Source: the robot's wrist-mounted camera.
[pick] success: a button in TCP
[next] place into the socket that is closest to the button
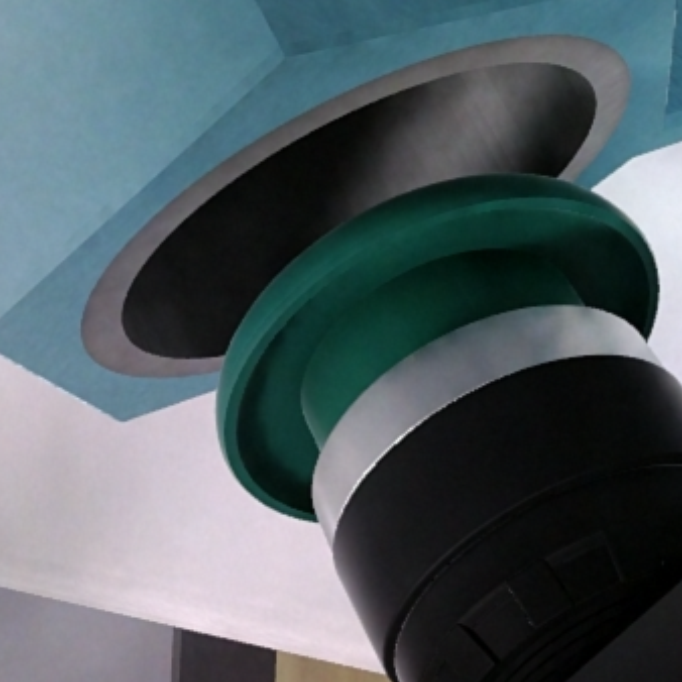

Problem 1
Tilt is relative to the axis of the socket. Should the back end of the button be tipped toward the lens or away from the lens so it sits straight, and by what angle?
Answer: Away from the lens, 21°

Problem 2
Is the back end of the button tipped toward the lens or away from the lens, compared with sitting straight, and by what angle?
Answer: Toward the lens, 21°

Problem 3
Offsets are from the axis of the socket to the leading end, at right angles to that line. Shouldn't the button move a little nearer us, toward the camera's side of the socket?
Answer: Yes

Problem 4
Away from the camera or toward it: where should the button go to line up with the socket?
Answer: Toward it

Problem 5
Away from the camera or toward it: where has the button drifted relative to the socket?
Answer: Away from it
